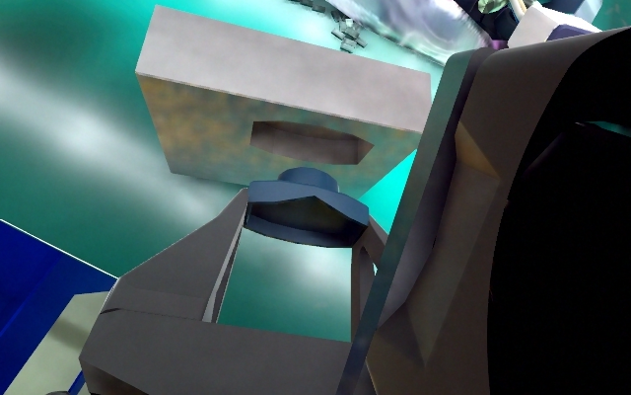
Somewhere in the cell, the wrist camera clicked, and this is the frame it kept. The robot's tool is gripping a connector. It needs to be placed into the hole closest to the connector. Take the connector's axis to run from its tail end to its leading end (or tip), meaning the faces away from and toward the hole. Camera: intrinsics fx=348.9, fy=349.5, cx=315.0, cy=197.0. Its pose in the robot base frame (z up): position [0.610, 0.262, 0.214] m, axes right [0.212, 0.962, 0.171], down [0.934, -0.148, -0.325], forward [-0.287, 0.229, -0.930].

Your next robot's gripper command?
Swing the connector's tail end 16 degrees away from the camera, pivoting on its leading end. Shift the connector 2.5 mm towards the camera. Then push it straight in.

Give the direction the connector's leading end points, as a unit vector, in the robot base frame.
[-0.91, 0.32, -0.27]
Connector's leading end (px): (308, 182)
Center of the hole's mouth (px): (310, 145)
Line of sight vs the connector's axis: 52 degrees
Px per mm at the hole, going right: 2.1
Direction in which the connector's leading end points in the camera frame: [0.06, -0.81, 0.59]
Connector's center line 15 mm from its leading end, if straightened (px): (305, 214)
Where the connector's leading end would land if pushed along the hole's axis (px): (311, 147)
